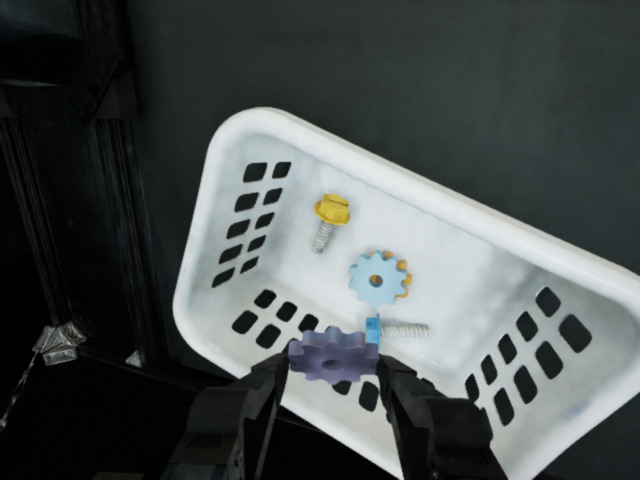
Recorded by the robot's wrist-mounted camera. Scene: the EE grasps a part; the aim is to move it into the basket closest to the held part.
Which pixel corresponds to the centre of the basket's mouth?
(362, 322)
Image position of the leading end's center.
(333, 350)
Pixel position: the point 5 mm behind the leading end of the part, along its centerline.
(333, 358)
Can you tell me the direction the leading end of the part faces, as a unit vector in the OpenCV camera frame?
[0.05, -0.68, 0.73]
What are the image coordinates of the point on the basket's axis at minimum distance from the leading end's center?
(352, 349)
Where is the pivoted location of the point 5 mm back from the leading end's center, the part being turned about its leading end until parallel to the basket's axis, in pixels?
(330, 356)
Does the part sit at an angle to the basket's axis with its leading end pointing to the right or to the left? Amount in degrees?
left, 21°
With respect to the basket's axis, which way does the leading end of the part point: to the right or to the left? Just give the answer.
left
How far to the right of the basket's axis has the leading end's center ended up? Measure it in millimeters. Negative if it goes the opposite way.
-10.3
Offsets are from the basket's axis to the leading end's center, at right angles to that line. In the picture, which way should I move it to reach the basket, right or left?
right
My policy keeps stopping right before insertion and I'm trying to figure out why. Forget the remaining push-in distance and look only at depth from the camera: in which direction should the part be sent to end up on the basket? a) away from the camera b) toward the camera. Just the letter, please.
b
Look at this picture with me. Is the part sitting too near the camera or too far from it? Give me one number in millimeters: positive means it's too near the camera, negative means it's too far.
-6.7 mm
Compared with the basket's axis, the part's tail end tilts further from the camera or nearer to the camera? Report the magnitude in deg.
further, 20°
